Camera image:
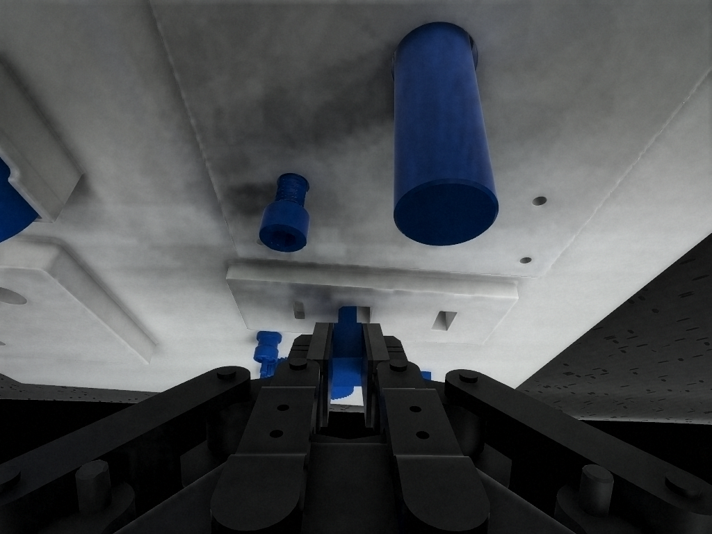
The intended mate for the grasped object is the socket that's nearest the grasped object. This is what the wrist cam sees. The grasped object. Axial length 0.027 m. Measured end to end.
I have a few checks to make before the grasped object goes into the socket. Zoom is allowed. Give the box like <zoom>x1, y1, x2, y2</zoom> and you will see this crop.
<zoom>280, 270, 410, 400</zoom>
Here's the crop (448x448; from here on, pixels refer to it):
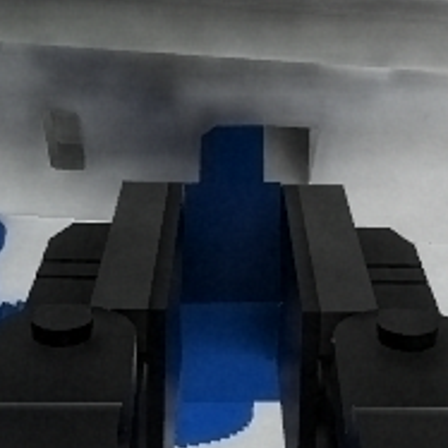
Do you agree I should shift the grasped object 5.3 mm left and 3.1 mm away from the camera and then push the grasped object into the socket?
No. That move goes the wrong way. Tilt the grasped object's rear end 3 degrees left and 13 degrees away from the camera, pivoting on its leading end. Move the grasped object 5.3 mm right and 3.1 mm away from the camera. Then slide it straight in.
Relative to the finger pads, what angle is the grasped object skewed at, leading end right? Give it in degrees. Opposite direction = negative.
0
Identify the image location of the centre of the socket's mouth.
(274,160)
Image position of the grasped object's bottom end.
(232,167)
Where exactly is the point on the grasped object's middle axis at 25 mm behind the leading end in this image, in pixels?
(231,341)
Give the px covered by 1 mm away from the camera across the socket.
3.4
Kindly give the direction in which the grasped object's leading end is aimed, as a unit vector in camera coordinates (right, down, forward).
[-0.01, -0.70, 0.71]
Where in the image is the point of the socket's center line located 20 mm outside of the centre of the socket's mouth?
(267,308)
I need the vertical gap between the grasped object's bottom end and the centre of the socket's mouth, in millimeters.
3.0 mm
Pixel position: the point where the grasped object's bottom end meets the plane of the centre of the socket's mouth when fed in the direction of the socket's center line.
(234,146)
